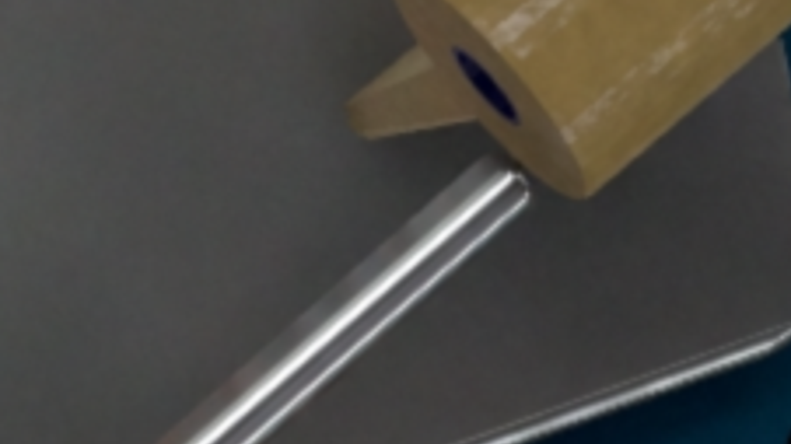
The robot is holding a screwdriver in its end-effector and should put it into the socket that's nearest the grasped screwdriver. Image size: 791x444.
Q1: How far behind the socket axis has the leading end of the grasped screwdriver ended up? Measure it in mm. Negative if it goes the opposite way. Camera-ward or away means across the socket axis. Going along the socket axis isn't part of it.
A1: +2
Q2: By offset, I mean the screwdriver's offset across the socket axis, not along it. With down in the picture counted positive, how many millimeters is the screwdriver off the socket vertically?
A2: 5 mm
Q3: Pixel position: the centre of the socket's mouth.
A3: (486,85)
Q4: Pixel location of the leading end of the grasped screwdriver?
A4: (519,171)
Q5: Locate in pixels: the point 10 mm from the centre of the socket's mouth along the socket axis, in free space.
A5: (361,190)
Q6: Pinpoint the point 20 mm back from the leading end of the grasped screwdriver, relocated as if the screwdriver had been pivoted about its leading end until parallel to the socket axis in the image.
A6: (271,382)
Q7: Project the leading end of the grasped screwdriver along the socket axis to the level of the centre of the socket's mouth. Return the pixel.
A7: (538,155)
